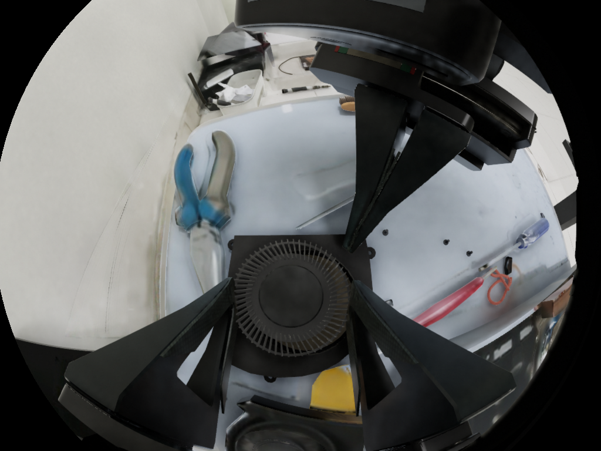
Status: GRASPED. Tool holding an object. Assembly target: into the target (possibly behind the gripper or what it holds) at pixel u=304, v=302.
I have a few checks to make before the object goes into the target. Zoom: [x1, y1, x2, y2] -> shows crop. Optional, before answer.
[200, 210, 420, 430]
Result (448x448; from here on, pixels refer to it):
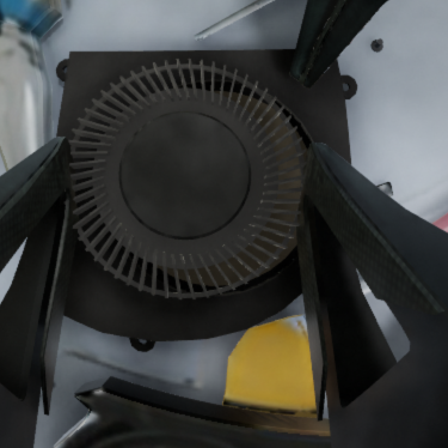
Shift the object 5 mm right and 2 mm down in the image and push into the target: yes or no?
No. Tilt the object's back end 7 degrees left and 7 degrees down in the image, pivoting on its leading end. Then make that move, and guide it straight in.
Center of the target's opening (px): [211, 187]
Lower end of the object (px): [185, 176]
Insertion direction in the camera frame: [0.11, 0.36, 0.93]
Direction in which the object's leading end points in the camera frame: [-0.02, 0.47, 0.88]
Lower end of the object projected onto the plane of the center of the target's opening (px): [193, 178]
